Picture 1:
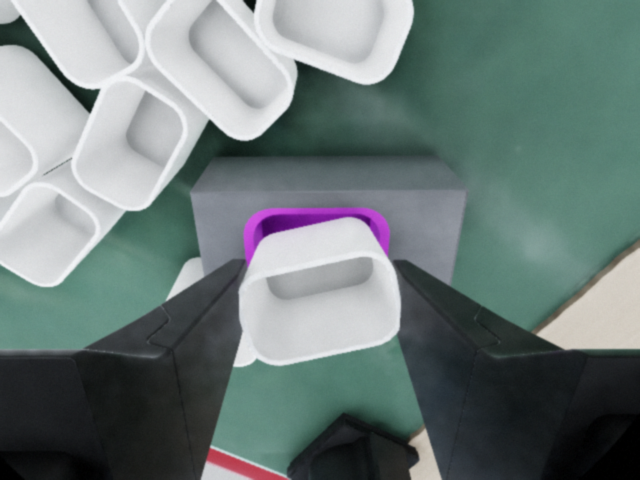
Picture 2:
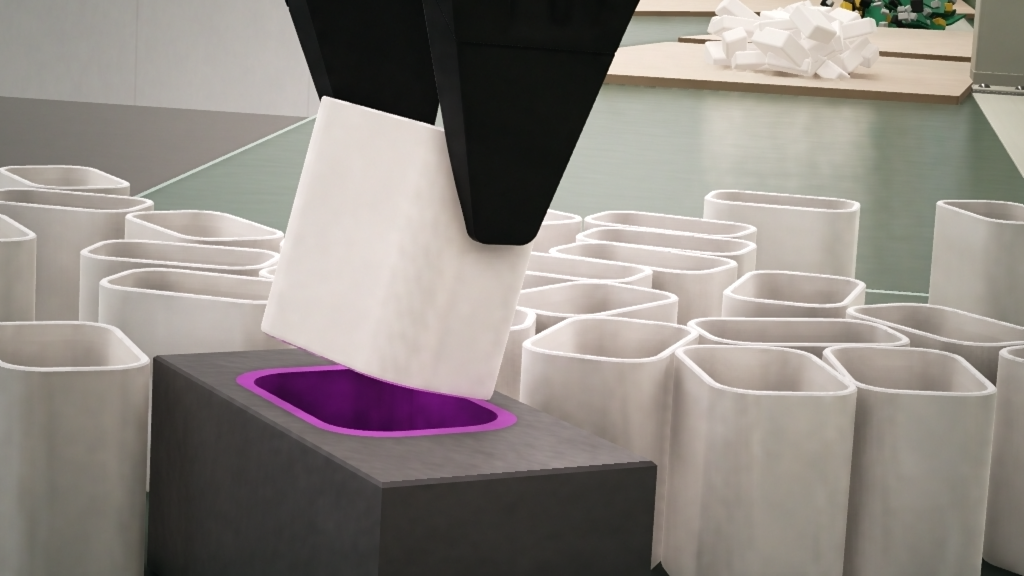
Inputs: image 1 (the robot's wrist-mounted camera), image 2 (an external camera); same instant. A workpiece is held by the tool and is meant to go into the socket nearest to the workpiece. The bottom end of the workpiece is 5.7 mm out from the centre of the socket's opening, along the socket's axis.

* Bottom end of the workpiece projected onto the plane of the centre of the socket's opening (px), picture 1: [317, 252]
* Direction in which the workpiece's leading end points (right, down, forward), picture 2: [-0.26, 0.96, 0.06]
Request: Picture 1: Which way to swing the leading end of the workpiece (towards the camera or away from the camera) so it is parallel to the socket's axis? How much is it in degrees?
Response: Towards, 13.6°
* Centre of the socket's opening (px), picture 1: [316, 252]
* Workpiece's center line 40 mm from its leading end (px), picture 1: [320, 307]
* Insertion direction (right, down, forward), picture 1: [-0.02, -0.48, 0.88]
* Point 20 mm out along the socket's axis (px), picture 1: [317, 282]
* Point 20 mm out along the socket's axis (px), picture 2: [378, 282]
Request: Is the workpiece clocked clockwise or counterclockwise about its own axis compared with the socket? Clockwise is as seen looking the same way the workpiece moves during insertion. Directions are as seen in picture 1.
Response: Counterclockwise
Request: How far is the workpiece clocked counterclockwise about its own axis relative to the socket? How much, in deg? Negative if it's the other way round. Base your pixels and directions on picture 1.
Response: 12.2
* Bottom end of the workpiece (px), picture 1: [317, 260]
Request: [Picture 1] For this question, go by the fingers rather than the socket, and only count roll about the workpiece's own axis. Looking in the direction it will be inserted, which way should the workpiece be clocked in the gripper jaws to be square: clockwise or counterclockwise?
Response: Clockwise
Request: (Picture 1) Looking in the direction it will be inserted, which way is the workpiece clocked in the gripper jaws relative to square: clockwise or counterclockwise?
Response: Counterclockwise
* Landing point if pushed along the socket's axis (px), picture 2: [372, 398]
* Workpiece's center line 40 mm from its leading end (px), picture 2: [435, 138]
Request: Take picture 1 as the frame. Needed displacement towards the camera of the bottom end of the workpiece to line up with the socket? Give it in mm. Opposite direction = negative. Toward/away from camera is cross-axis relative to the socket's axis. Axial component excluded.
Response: 0.2
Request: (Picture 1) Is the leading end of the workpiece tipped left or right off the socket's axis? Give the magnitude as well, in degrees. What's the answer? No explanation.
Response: Left, 0.6°
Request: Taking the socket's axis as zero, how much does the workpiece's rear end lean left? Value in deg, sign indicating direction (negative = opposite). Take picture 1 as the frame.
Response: -0.6
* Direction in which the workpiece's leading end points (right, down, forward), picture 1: [-0.02, -0.26, 0.96]
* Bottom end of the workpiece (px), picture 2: [373, 365]
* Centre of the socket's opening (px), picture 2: [373, 398]
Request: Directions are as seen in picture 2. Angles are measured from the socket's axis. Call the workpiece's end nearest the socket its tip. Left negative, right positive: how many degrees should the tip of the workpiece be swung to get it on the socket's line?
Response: 12.4°
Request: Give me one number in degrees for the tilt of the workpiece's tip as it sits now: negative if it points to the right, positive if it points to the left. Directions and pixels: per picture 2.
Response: +12.4°
